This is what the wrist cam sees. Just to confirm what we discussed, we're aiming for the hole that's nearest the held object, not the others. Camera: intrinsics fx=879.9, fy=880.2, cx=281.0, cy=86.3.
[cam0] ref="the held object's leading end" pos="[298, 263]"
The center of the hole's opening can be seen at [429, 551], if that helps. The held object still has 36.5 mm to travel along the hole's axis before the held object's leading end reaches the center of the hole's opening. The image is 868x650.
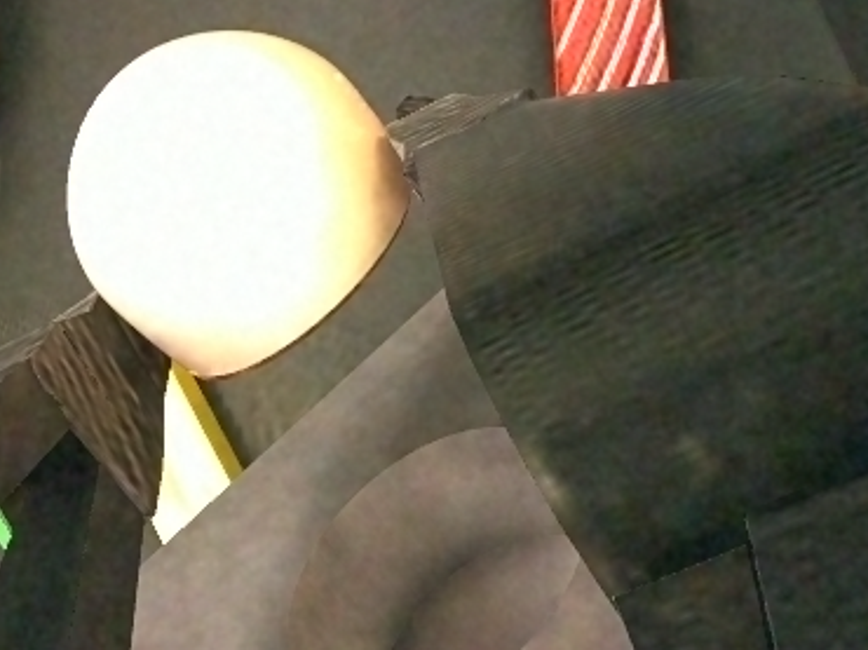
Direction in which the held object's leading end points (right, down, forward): [0.64, 0.74, 0.21]
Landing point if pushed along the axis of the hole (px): [453, 491]
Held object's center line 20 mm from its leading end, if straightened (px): [208, 130]

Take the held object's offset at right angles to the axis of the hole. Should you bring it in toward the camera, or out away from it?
In toward the camera

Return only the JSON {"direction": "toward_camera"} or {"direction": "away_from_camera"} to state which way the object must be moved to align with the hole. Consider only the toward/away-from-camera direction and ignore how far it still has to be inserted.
{"direction": "toward_camera"}

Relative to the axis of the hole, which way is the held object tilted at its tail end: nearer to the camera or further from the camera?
Nearer

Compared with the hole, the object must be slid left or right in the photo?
Left

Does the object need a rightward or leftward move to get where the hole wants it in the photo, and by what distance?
Leftward, 6.7 mm

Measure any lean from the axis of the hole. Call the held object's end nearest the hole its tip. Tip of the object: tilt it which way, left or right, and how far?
8° to the left

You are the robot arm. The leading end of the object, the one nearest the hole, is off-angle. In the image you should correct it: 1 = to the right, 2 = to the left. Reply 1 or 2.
2
